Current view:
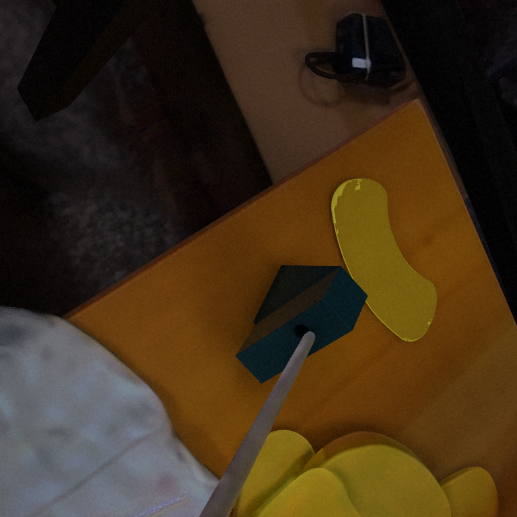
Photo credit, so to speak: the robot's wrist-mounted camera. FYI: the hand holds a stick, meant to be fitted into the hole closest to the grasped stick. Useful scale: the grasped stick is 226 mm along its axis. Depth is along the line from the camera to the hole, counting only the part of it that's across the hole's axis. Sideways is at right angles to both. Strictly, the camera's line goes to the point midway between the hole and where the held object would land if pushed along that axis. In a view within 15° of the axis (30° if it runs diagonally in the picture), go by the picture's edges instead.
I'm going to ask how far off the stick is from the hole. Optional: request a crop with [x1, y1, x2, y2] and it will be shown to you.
[270, 310, 370, 410]
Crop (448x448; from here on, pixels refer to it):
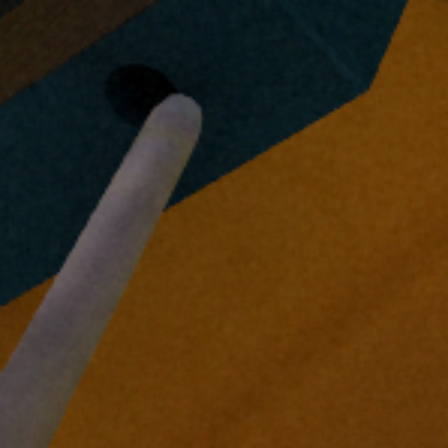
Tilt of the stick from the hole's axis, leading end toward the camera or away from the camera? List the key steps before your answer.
If it were straight, the stick would be seen about 40° from end-on
It's seen about 35° from end-on
Its rear end leans 40 - 35 = 5° toward the camera, so its leading end points away from the camera
So: Away
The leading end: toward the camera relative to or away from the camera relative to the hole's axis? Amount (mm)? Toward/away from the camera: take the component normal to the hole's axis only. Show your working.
Leading end at (184, 108), hole at (143, 97)
Gap along the axis ≈ 0.5 mm
Pushed straight in, it lands at (185, 104)
Its miss has a component of 14.8 px toward the camera
Scale that way ≈ 8.26 px/mm
Offset = 14.8 / 8.26 = 1.8 mm
So: 1.8 mm toward
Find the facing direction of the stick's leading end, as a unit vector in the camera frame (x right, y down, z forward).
[0.34, -0.40, 0.85]
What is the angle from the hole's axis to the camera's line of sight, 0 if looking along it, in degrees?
40
